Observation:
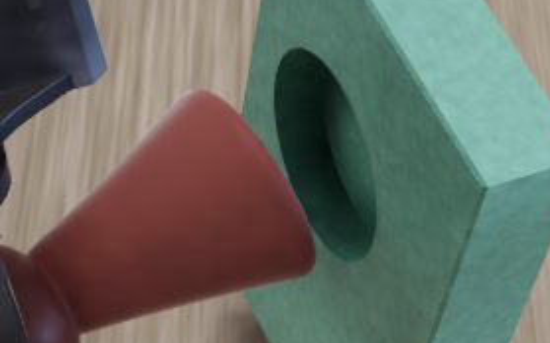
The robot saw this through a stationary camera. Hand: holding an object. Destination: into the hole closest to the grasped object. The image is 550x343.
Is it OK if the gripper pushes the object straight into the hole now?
Not yet. Swing the object's back end 15° toward the top of the picture and 5° toward the viewer, pivoting on its leading end. Move the object 0.6 mm toward the top of the picture and 2.4 mm toward the viewer. Then push it straight in.
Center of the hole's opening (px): (323, 156)
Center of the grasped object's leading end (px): (258, 177)
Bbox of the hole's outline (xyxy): [273, 47, 376, 261]
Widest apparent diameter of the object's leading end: 216 px
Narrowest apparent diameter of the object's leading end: 52 px
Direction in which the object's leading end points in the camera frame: [0.76, -0.54, 0.35]
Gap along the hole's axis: 12.2 mm
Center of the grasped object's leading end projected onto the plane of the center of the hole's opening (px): (319, 160)
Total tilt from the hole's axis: 16°
